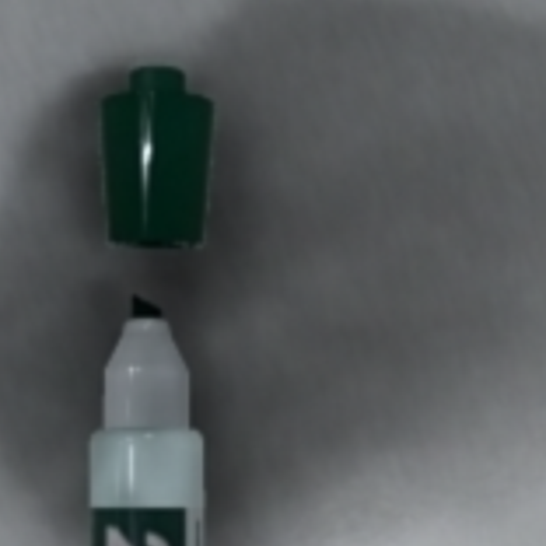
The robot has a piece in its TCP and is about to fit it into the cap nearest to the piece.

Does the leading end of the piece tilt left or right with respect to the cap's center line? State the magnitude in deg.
Left, 1°
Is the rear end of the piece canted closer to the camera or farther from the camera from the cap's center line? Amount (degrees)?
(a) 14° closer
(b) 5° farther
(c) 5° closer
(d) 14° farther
a
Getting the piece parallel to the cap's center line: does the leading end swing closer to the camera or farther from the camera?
Closer
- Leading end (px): [140, 294]
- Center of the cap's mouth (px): [156, 245]
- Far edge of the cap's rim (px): [155, 247]
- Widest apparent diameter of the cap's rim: 86 px
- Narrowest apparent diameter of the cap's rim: 5 px
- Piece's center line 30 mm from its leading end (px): [141, 485]
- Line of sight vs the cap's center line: 87°
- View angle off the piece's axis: 76°
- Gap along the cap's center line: 0.79 cm
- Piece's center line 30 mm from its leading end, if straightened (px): [139, 480]
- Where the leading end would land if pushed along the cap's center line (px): [141, 244]
